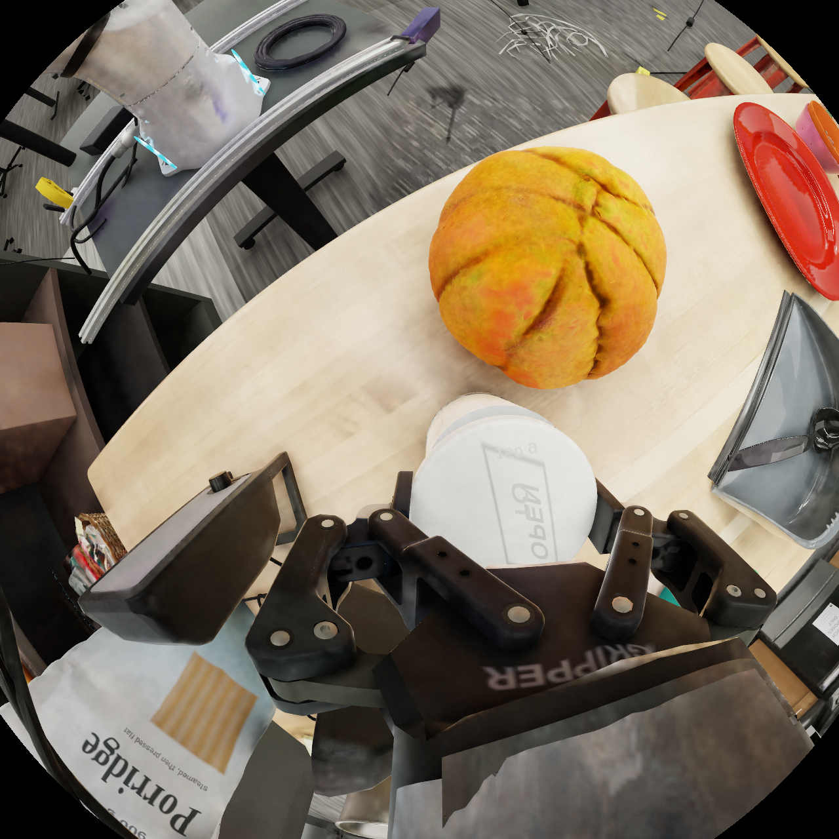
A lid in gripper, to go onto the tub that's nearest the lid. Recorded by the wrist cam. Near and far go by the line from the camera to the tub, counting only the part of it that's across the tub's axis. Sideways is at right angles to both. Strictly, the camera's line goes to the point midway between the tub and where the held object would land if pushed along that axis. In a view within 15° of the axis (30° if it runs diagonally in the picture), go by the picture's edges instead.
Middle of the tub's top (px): (501, 483)
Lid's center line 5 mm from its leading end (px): (505, 513)
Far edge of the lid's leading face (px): (537, 573)
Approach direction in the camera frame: [0.05, -0.13, 0.99]
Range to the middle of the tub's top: 16.9 cm
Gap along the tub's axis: 20 mm
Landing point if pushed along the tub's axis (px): (496, 492)
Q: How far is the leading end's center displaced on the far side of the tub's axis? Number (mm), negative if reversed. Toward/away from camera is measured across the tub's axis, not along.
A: 3
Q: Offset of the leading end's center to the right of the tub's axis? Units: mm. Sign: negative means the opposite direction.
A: -4
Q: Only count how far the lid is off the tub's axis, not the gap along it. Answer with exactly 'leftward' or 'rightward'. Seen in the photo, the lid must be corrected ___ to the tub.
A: rightward
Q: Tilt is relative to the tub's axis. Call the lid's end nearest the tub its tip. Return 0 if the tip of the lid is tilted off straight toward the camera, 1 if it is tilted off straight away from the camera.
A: 0
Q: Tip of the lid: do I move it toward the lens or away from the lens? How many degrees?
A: Away from the lens, 3°
